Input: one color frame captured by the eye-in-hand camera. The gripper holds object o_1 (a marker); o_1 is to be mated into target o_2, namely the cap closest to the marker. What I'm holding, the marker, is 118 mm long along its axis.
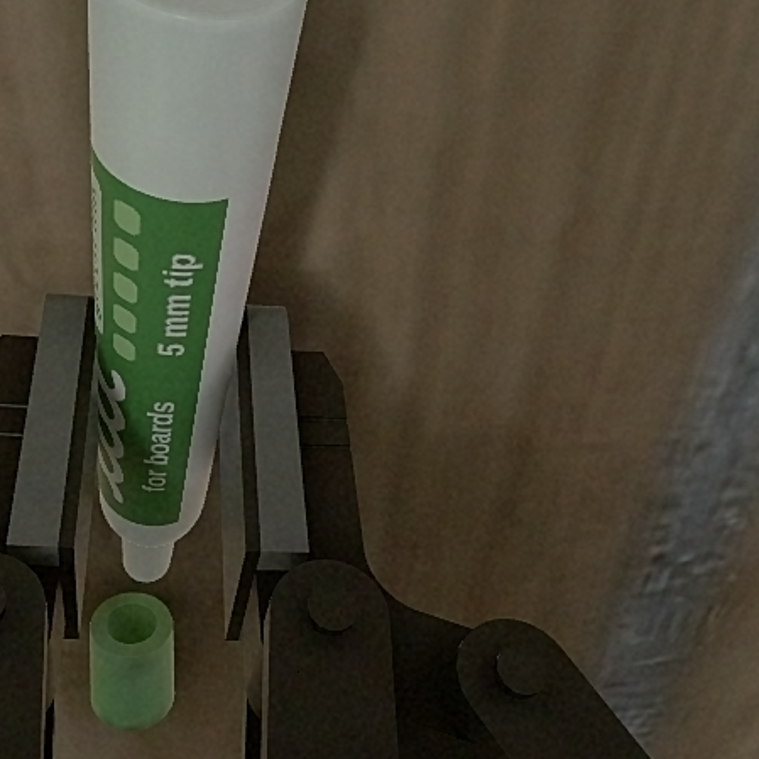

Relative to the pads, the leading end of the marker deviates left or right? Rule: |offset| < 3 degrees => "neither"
neither
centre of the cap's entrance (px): (131, 623)
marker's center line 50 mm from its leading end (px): (153, 424)
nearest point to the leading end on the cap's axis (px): (130, 566)
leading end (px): (140, 580)
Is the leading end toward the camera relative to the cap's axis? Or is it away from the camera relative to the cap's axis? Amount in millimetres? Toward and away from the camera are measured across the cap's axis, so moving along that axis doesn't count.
toward, 3.5 mm
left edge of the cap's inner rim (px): (105, 624)
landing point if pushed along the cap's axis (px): (140, 637)
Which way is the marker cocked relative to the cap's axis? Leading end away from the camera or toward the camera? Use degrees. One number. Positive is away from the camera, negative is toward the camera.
16.4
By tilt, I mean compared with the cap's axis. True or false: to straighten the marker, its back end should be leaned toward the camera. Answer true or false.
false
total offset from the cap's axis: 3.9 mm
